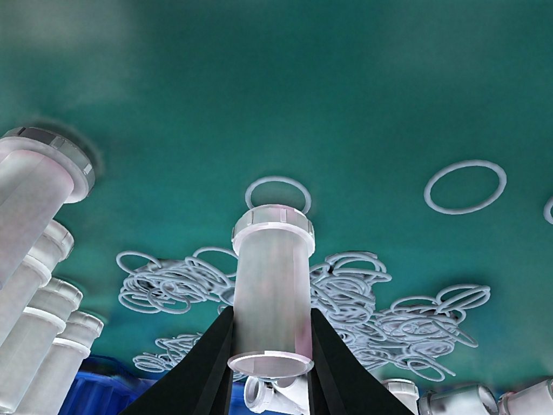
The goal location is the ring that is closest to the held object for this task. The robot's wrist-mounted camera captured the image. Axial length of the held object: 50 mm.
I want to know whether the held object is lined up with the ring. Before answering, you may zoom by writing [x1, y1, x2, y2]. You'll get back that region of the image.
[140, 85, 470, 415]
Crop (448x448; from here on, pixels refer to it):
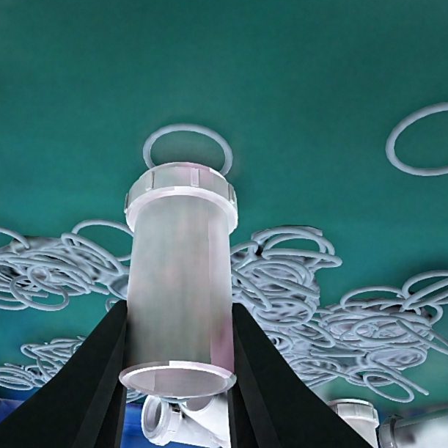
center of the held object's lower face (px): (182, 191)
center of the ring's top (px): (187, 159)
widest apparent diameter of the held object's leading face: 95 px
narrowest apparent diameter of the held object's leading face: 58 px
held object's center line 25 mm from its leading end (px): (180, 272)
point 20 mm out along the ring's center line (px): (178, 220)
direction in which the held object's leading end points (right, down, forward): [0.02, -0.76, 0.65]
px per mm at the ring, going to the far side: 2.5
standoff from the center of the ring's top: 3 mm
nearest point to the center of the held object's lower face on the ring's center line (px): (186, 167)
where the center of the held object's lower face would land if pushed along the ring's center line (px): (183, 183)
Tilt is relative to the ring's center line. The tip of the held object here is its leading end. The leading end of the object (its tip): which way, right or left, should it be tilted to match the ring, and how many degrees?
Right, 5°
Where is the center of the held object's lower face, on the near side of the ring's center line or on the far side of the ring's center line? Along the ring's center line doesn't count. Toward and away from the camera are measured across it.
far side
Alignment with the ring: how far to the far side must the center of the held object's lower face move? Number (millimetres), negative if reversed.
-10
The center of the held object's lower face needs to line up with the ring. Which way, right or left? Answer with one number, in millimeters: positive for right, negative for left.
0
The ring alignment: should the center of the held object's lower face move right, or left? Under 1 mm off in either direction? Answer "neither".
neither
